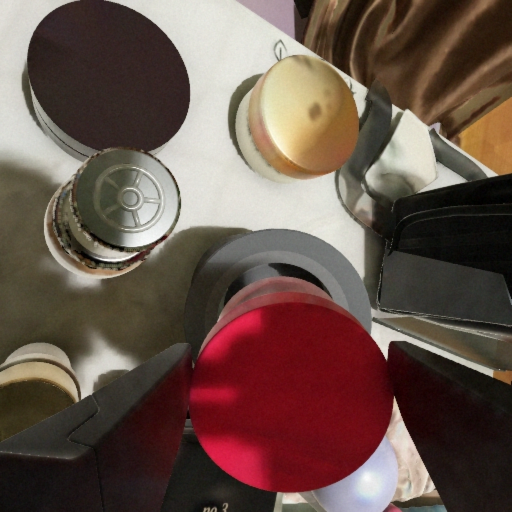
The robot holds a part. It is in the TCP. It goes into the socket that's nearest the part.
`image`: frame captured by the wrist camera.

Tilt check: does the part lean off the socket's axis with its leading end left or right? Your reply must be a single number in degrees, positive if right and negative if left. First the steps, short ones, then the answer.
Leading end at (280, 339)
30 mm back along its center line: (286, 378)
If it were straight, that would be at (284, 368)
The difference has a component of 2.9 px right
At about 3.37 px/mm, that's 2.9 / 3.37 = 0.9 mm
Its back end leans asin(0.9 / 30) = 2° that way, so its leading end points left
=> -2
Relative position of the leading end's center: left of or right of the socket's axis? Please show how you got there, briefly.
Leading end at (280, 339), socket at (277, 323)
Gap along the axis ≈ 24.8 mm
Pushed straight in, it lands at (278, 323)
Its miss has a component of 1.6 px right
Scale that way ≈ 2.28 px/mm
Offset = 1.6 / 2.28 = 0.7 mm
=> right
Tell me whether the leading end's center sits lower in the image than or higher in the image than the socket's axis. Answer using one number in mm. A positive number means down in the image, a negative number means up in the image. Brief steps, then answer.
Leading end at (280, 339), socket at (277, 323)
Gap along the axis ≈ 24.8 mm
Pushed straight in, it lands at (278, 323)
Its miss has a component of 0.2 px down in the image
Scale that way ≈ 2.24 px/mm
Offset = 0.2 / 2.24 = 0.1 mm
=> 0.1
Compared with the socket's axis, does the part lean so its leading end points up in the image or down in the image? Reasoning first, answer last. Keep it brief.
Leading end at (280, 339)
30 mm back along its center line: (286, 378)
If it were straight, that would be at (284, 368)
The difference has a component of 9.7 px down in the image
At about 3.28 px/mm, that's 9.7 / 3.28 = 3.0 mm
Its back end leans asin(3.0 / 30) = 6° that way, so its leading end points up in the image
=> up
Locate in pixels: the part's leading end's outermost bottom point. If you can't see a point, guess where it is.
(279, 399)
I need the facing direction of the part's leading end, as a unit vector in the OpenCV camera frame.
[0.00, -0.17, 0.99]
